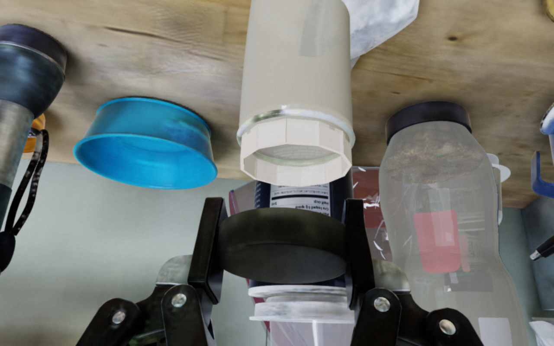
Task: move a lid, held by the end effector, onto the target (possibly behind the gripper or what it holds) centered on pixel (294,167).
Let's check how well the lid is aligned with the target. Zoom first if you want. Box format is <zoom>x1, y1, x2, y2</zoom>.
<zoom>180, 120, 380, 320</zoom>
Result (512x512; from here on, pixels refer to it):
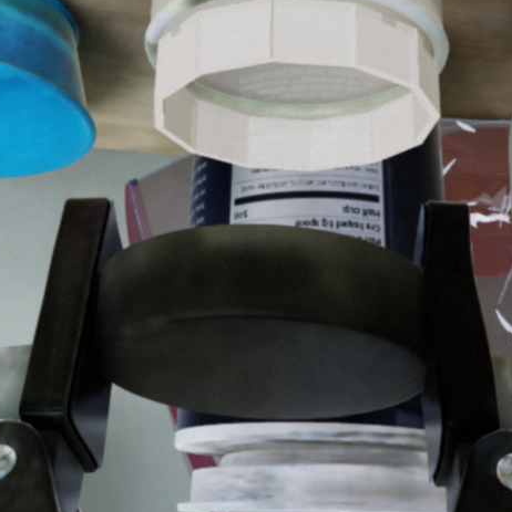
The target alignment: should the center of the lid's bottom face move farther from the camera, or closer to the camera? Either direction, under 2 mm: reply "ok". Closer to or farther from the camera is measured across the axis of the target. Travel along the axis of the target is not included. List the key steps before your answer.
Leading end at [264, 292], target at [294, 122]
Gap along the axis ≈ 25.3 mm
Pushed straight on, it lands at [269, 141]
Its miss has a component of 19.8 px farther from the camera
Scale that way ≈ 2.36 px/mm
Offset = 19.8 / 2.36 = 8.4 mm
=> closer
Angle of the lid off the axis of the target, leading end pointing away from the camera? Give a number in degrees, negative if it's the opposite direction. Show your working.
Leading end at [264, 292]
10 mm back along its center line: [263, 354]
If it were straight, that would be at [263, 357]
The difference has a component of 1.7 px closer to the camera
At about 1.08 px/mm, that's 1.7 / 1.08 = 1.6 mm
Its tail end leans asin(1.6 / 10) = 9° that way, so its leading end points farther from the camera
=> 9
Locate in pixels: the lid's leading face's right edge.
[430, 296]
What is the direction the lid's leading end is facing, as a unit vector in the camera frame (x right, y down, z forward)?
[0.03, -0.86, 0.52]
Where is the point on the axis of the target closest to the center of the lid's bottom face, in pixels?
[291, 280]
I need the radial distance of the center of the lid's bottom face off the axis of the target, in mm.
9.3
